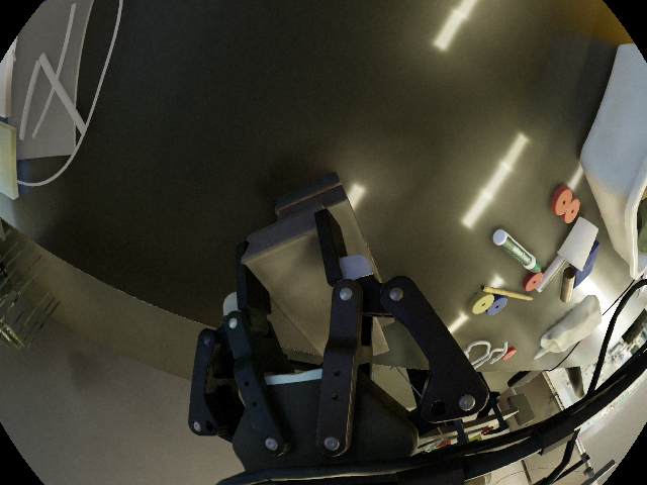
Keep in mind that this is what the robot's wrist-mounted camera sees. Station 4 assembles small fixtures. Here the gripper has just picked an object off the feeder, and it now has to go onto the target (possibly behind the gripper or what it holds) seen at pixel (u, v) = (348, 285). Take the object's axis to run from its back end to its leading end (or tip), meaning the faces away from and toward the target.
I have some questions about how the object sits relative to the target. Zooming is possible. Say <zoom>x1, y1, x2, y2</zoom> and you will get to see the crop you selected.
<zoom>140, 90, 430, 380</zoom>
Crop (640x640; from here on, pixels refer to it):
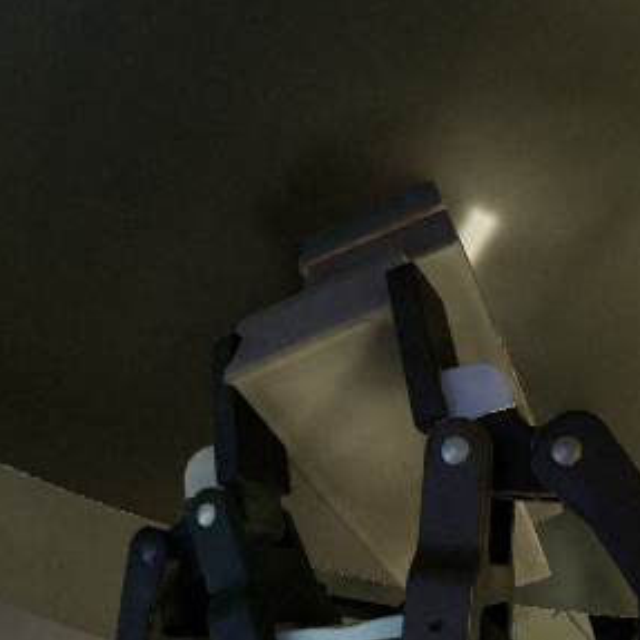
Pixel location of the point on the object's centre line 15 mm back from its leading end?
(418, 478)
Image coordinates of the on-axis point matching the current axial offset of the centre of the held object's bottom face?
(463, 448)
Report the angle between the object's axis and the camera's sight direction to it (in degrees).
45.0°
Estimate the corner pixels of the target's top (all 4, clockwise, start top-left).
(298, 307), (463, 237), (566, 512), (455, 551)
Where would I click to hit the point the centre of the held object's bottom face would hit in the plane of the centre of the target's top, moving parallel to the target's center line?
(410, 427)
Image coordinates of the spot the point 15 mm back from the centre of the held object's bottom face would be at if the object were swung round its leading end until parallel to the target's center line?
(417, 478)
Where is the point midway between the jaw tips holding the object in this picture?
(324, 313)
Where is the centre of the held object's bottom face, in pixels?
(412, 443)
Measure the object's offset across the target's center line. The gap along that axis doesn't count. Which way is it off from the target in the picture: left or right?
Left
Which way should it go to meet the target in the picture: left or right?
Right
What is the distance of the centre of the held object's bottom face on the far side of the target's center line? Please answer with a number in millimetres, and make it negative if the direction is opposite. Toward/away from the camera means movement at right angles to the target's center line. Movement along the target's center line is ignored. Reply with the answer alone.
-6
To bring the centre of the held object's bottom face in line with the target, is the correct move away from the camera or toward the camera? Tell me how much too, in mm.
Away, 6 mm
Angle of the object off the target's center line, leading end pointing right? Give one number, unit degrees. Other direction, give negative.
-0.9
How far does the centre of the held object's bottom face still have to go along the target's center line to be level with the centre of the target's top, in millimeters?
8 mm
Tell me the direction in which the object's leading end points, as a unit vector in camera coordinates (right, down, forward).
[-0.10, -0.55, 0.83]
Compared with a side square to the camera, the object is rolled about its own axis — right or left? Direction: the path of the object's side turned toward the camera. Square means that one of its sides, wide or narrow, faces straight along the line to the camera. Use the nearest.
Left
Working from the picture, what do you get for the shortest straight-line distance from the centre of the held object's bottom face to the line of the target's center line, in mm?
17 mm
